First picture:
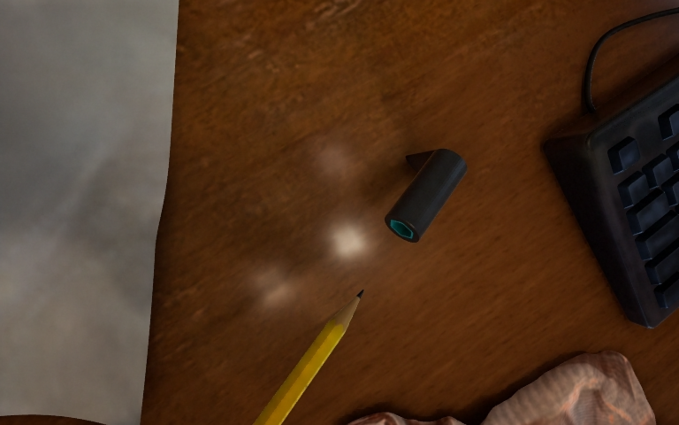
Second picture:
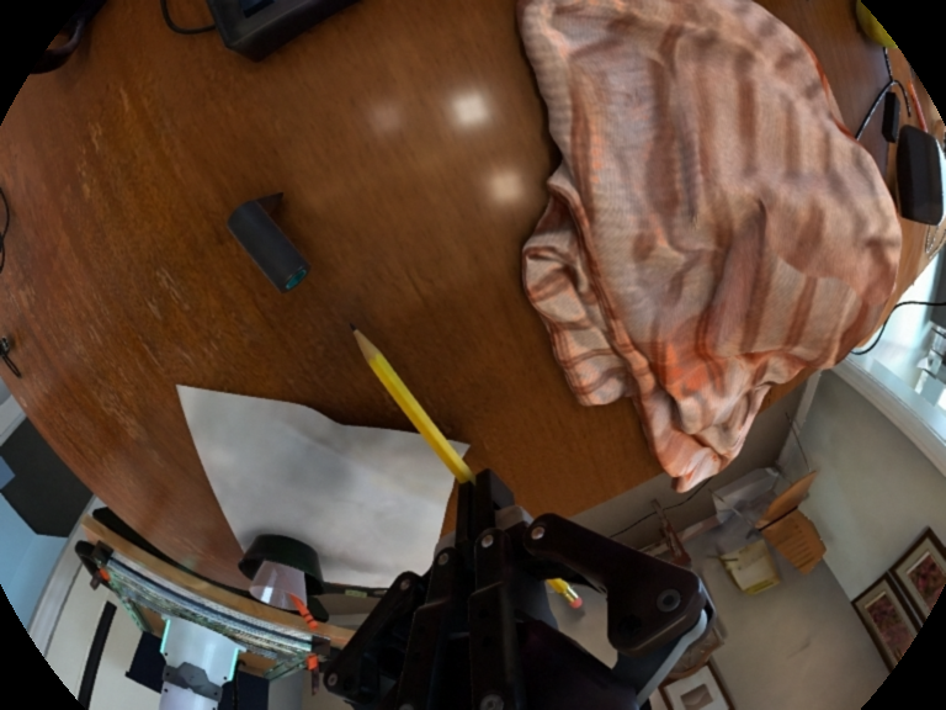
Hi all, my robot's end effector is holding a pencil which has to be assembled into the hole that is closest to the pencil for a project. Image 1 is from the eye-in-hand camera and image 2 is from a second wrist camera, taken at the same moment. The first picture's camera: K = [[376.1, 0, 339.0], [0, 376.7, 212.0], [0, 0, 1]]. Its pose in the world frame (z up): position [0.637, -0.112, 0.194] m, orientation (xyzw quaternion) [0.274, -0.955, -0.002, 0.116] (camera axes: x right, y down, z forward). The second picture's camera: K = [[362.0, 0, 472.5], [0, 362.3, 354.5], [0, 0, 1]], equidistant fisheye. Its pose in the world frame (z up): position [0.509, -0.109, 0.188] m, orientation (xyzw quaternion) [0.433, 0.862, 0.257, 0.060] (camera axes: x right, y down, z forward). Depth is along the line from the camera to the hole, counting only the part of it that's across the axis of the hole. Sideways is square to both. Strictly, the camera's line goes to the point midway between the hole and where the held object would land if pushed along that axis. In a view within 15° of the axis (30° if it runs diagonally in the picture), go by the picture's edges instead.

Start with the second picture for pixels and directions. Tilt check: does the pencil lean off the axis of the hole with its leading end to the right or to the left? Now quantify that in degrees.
Right, 8°
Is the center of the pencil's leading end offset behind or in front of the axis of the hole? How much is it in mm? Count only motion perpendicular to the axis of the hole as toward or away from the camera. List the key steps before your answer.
The second picture: leading end at [349, 322], hole at [296, 279]
The first picture: leading end at [363, 289], hole at [401, 229]
Let g be the gap along the axis, d the offset away from the second picture's camera, and s the offset to the right in the second picture
s ≈ 4.8 mm
In the second picture it looks 28.7 mm out along the axis: 0.97 g + 0.26 d = 28.7
In the first picture it looks 1.9 mm across the axis (right is positive): -0.75 d + 0.66 s = 1.9
Solving: g = 29.1 mm, d = 1.7 mm
Final answer: Behind, 1.7 mm
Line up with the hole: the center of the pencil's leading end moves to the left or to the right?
Left
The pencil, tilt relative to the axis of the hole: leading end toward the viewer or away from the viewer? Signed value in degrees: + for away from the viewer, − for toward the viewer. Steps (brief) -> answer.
If it were straight, the pencil would be seen about 85° from end-on
It's seen about 79° from end-on
Its back end leans 85 - 79 = 6° toward the viewer, so its leading end points away from the viewer
Final answer: +6
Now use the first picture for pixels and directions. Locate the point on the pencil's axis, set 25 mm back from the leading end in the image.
[327, 340]
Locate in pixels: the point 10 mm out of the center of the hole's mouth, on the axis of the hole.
[388, 247]
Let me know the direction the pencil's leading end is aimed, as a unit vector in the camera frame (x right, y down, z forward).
[0.57, -0.65, 0.50]
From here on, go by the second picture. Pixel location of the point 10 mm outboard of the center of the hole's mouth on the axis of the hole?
[310, 296]
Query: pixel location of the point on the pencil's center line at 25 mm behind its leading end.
[383, 370]
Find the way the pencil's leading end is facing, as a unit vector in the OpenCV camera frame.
[-0.58, -0.81, -0.08]
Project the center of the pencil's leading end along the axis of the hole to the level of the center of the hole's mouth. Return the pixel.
[305, 272]
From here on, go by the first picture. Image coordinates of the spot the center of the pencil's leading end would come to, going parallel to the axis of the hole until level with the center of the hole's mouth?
[402, 235]
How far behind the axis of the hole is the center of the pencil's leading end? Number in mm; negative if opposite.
+4.8
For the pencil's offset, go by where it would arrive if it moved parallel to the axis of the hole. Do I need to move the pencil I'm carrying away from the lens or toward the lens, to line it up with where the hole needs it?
I need to move it toward the lens.
